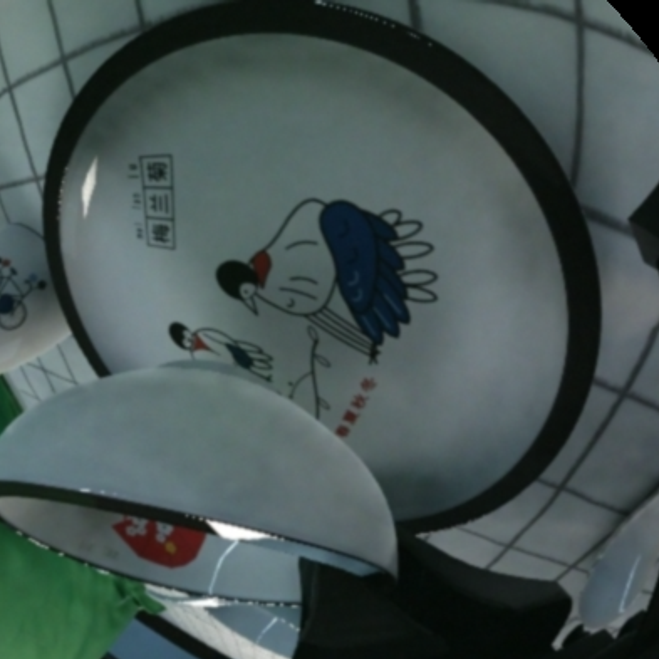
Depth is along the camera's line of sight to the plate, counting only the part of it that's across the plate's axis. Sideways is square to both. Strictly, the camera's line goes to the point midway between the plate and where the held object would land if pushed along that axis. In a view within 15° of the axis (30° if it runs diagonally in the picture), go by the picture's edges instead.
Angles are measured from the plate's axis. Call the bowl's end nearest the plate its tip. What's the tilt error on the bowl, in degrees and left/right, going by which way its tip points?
22° left

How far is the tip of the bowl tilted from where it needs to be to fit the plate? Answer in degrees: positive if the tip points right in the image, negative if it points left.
-22°

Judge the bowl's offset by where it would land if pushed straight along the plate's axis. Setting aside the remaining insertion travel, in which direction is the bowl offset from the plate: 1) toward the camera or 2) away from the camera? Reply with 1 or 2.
2
